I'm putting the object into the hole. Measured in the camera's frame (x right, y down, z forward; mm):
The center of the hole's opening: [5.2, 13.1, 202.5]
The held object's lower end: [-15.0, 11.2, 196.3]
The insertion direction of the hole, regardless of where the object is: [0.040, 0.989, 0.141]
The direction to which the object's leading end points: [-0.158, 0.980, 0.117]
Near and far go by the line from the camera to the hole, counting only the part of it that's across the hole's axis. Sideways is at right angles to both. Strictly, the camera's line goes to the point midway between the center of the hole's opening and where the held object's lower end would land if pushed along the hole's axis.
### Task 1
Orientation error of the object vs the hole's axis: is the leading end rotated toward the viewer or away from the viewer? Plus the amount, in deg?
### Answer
toward, 1°
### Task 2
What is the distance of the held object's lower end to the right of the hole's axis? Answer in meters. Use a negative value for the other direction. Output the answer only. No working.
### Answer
-0.0202
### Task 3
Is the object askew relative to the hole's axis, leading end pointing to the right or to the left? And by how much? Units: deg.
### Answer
left, 11°
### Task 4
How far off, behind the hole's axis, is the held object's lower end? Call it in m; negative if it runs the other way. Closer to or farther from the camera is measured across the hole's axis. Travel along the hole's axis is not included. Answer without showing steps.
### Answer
-0.0052
